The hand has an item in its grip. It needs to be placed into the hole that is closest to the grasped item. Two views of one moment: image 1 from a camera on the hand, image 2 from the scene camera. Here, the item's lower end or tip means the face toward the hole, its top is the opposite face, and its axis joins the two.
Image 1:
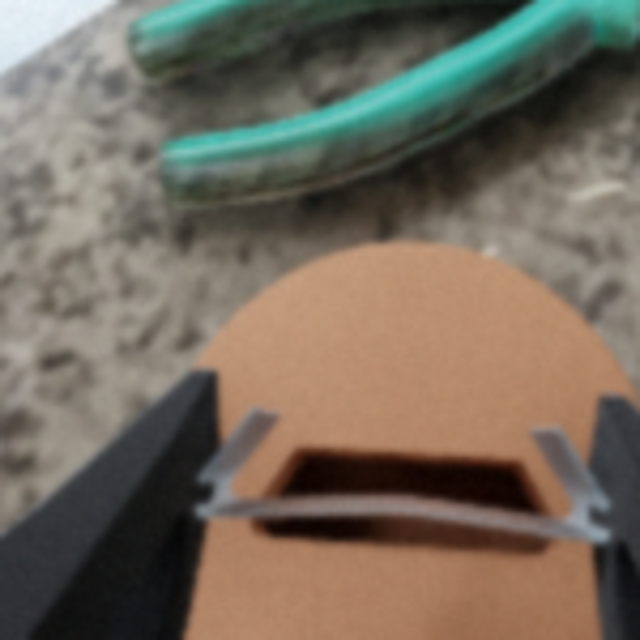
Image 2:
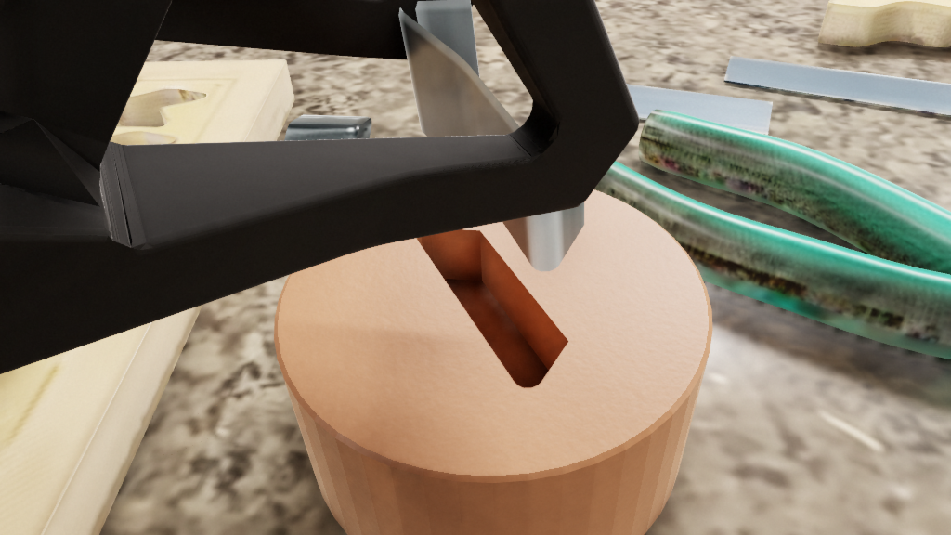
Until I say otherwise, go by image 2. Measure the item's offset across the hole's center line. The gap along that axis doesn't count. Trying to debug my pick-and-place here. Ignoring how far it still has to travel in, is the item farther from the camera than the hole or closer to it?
Farther

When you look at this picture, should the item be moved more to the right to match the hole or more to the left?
left

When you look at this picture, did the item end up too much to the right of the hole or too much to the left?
right

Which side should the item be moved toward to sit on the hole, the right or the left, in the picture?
left

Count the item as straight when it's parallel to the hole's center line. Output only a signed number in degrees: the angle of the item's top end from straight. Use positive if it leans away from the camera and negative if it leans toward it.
-4

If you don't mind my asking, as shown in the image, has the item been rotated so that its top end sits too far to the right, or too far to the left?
Its top end sits 4° too far to the left.
